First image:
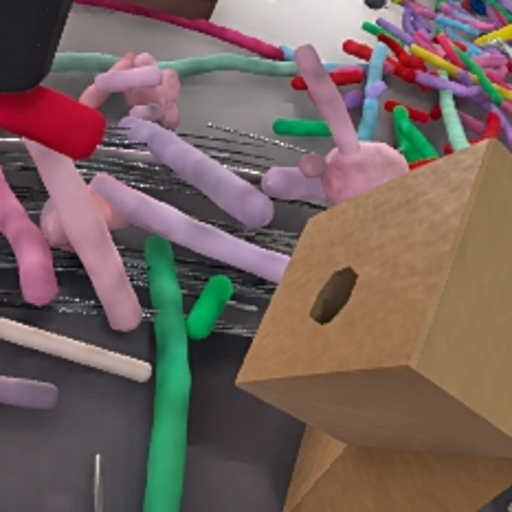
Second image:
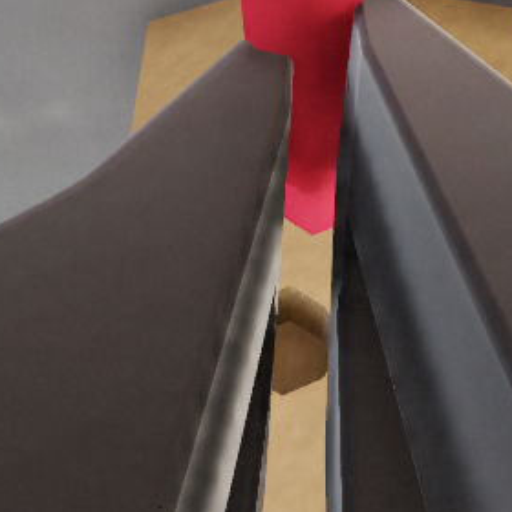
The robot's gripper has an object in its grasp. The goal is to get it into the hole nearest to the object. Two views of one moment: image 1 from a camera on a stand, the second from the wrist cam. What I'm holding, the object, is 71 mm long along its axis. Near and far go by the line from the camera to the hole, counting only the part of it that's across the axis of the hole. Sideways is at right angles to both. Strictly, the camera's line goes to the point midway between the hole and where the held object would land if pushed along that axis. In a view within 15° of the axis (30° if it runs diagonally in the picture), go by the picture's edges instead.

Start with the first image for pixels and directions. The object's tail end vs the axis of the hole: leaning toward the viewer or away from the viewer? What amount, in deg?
away, 2°

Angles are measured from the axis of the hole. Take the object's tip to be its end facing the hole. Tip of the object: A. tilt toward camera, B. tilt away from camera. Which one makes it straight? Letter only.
B

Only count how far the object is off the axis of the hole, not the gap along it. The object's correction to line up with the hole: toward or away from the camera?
Toward

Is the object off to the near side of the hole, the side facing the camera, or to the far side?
far

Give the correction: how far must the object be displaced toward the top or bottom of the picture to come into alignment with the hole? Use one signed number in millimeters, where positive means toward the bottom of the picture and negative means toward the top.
+1 mm

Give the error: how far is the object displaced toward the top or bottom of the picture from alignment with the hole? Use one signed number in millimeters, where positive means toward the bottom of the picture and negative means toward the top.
-1 mm

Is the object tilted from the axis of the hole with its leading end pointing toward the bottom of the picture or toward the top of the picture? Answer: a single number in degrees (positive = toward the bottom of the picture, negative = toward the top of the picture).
-4

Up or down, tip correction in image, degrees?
Down 4°

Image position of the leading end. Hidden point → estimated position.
[101, 142]

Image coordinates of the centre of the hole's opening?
[332, 296]

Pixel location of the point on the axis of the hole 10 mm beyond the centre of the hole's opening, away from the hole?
[269, 255]

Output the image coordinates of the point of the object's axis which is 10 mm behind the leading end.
[26, 106]

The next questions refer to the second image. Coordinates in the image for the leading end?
[315, 202]

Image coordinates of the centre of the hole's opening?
[287, 339]

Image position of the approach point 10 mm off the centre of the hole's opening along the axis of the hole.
[287, 305]

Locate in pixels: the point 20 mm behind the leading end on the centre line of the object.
[318, 58]

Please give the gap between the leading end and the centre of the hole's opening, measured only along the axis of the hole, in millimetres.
34 mm

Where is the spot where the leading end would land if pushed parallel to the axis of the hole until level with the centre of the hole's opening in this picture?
[309, 342]

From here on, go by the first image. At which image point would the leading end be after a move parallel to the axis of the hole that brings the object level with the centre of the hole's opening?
[333, 285]
